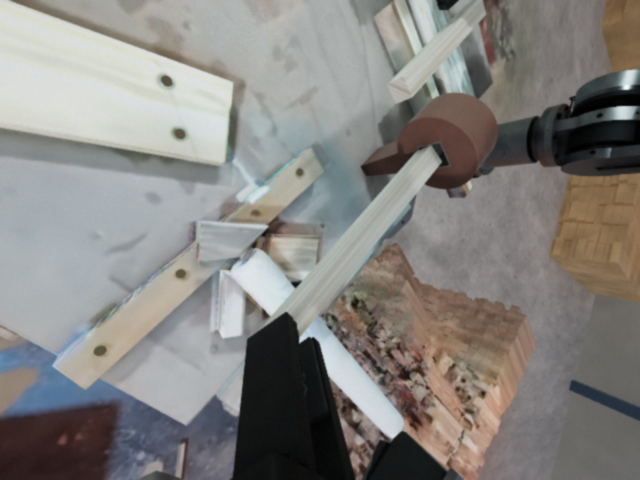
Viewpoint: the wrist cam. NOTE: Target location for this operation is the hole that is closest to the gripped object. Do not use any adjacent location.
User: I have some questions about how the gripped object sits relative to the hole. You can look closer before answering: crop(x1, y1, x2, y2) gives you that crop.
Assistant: crop(390, 110, 490, 210)
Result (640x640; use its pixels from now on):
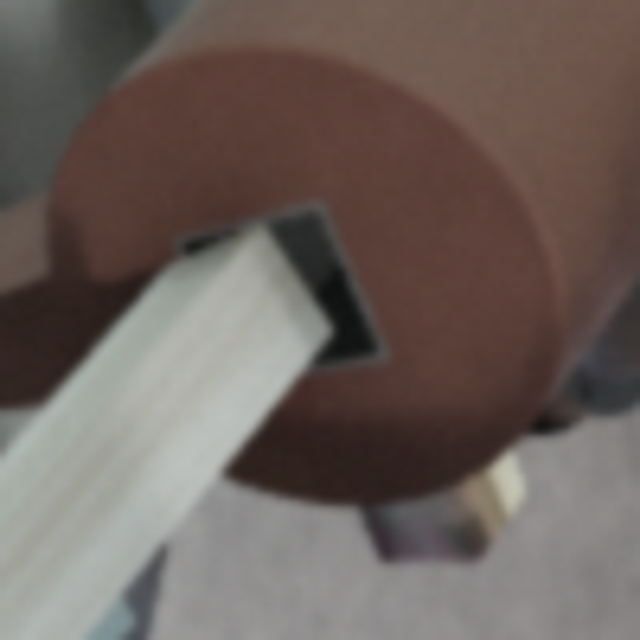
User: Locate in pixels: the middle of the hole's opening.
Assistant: (279, 298)
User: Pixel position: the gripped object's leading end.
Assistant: (250, 297)
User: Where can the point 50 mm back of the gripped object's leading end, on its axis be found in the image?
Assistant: (50, 533)
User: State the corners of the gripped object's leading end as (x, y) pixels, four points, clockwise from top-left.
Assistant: (167, 265), (263, 221), (336, 331), (238, 367)
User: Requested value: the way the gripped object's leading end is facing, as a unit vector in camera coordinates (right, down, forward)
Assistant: [0.64, -0.70, 0.33]
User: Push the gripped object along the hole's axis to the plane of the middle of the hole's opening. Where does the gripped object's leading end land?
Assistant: (251, 296)
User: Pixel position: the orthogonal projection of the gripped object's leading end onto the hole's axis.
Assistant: (278, 299)
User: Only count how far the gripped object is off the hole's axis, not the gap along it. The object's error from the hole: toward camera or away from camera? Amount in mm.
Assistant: Away from camera, 2.5 mm.
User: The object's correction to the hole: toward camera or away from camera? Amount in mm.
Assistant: Toward camera, 2.5 mm.
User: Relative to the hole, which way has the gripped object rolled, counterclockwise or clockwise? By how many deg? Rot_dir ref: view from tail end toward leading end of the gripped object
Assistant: counterclockwise, 10°
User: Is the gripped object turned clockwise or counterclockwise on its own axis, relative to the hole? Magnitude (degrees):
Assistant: counterclockwise, 10°
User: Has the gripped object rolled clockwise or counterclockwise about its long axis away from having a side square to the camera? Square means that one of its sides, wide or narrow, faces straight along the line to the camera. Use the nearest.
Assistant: clockwise
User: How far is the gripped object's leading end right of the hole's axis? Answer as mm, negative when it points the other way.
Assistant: -3.0
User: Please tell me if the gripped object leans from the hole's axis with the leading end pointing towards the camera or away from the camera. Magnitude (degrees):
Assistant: 0°
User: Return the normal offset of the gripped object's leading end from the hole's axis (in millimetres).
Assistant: 4.0 mm
